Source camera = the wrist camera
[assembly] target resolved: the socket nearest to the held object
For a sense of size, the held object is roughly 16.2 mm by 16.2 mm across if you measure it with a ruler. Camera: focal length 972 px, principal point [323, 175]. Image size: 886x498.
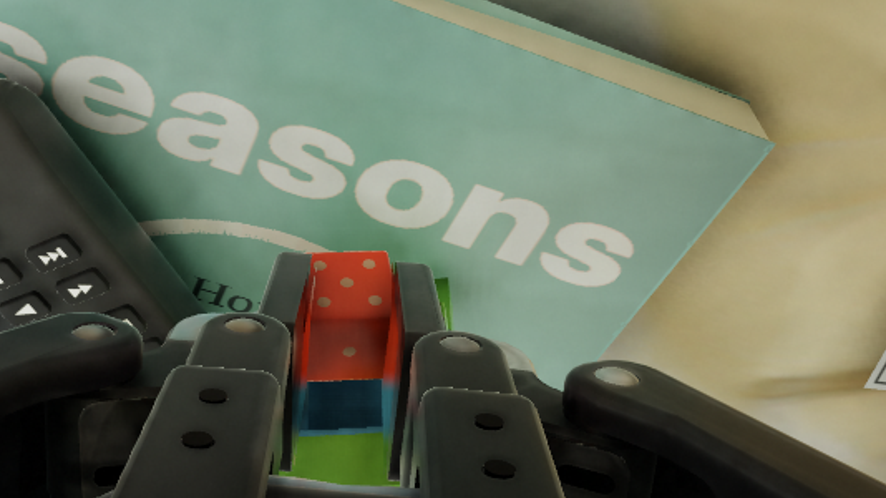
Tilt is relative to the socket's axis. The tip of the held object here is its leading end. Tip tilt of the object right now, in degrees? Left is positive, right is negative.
+16°
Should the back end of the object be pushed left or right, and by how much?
Left, 16°
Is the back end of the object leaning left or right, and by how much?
Right, 16°
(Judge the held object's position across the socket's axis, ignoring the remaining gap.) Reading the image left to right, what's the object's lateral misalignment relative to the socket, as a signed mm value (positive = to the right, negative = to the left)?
+0.9 mm
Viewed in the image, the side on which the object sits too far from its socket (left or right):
Right
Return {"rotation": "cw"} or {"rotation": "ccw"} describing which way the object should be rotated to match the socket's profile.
{"rotation": "cw"}
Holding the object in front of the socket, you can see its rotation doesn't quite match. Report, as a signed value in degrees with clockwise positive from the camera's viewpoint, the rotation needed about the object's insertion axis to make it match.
+7 degrees
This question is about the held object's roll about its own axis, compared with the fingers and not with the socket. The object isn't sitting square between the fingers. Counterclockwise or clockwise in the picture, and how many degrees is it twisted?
Counterclockwise, 9°
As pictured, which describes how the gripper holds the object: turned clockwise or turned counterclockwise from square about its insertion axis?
It's held turned counterclockwise from square.
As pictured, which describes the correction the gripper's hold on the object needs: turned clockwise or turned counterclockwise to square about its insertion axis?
It needs to be turned clockwise.
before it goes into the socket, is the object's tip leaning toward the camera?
yes
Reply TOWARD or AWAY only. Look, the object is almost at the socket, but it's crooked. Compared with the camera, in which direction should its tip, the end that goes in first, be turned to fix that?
AWAY
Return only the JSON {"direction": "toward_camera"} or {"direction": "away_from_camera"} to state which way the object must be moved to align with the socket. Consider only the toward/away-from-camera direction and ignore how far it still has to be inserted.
{"direction": "toward_camera"}
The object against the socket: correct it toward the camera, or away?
toward the camera
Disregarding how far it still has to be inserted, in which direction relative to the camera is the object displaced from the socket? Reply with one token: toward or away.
away
